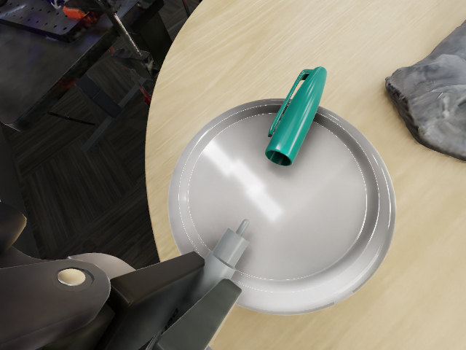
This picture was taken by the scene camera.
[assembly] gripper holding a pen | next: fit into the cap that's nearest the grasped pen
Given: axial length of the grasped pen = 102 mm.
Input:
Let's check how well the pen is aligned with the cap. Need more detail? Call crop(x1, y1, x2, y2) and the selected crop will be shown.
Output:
crop(140, 110, 350, 320)
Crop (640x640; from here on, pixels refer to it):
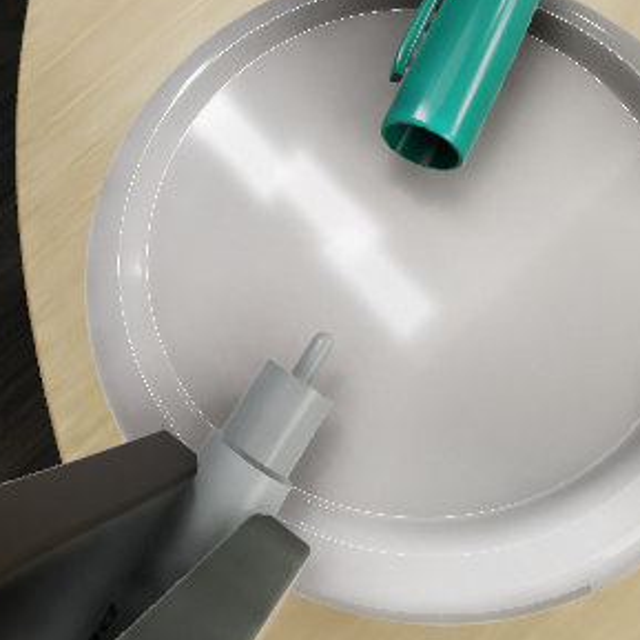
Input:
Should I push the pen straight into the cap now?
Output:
No. Swing the pen's tail end 6° right, pivoting on its leading end. Then guide it straight in.
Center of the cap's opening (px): (420, 146)
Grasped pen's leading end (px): (329, 333)
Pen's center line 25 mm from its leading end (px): (212, 520)
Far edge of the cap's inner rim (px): (413, 161)
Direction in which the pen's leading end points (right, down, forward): [0.55, -0.80, 0.23]
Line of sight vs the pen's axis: 85°
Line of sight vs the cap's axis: 65°
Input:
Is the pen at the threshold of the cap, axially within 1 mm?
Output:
No
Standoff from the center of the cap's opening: 28.2 mm
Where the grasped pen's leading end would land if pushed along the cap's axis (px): (419, 146)
